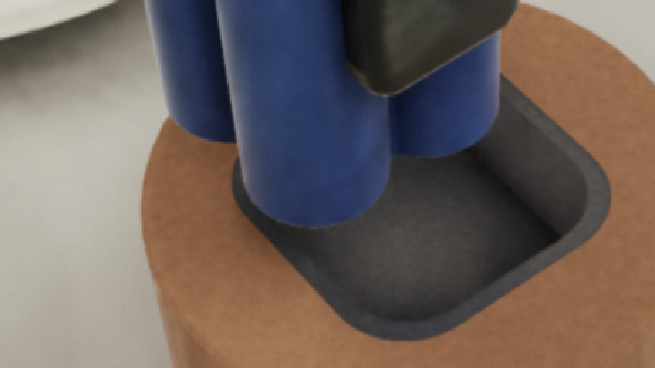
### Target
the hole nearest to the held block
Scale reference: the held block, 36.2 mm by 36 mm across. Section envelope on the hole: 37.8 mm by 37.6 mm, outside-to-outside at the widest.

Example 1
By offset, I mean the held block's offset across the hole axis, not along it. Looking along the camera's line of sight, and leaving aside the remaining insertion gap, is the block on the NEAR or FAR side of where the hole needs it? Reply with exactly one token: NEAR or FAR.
FAR
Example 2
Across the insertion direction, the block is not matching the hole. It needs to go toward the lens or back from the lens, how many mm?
Toward the lens, 2.9 mm.
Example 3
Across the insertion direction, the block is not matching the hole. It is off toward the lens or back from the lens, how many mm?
Back from the lens, 2.9 mm.
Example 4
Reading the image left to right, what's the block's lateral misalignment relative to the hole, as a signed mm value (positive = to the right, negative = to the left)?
-11.0 mm
